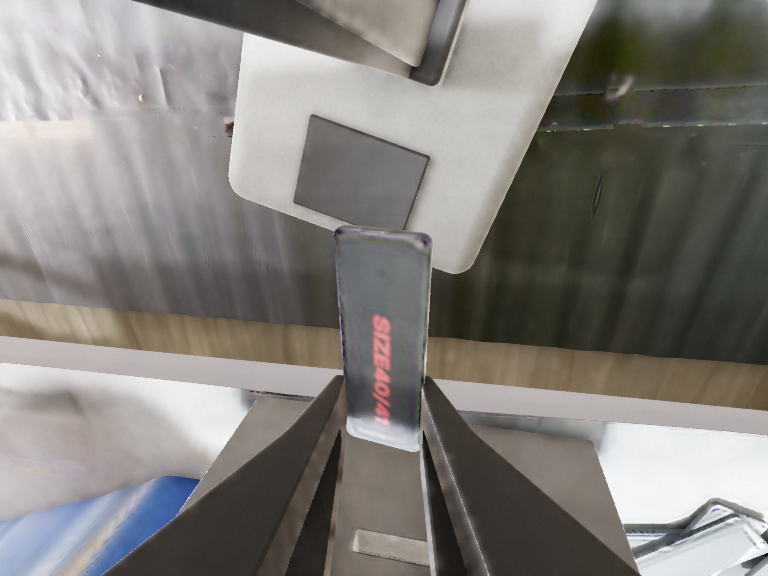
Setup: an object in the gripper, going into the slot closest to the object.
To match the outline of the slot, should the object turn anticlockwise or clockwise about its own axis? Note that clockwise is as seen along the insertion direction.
Anticlockwise
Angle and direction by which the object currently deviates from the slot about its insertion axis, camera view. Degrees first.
7.3° clockwise
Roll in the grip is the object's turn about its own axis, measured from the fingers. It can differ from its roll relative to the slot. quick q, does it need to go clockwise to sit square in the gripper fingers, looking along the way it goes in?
no
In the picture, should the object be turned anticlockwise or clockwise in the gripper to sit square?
anticlockwise
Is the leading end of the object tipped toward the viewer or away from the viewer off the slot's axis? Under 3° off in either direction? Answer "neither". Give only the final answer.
neither
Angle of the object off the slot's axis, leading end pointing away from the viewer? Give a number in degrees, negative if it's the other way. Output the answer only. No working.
1.3
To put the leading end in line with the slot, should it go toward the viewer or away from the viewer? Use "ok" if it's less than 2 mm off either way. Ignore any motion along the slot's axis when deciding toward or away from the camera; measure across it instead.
Toward
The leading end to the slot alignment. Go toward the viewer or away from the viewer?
Toward
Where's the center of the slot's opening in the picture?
(397, 547)
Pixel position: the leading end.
(383, 442)
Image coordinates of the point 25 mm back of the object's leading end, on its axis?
(382, 378)
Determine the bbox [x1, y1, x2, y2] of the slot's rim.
[351, 528, 442, 568]
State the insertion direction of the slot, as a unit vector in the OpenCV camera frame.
[0.01, 0.90, 0.45]
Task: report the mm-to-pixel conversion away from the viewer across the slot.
3.3
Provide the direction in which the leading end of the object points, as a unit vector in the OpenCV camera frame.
[0.00, 0.88, 0.47]
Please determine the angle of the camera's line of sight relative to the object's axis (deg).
40.5
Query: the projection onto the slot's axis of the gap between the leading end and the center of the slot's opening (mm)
33.0
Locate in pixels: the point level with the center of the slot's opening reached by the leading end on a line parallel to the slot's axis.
(383, 511)
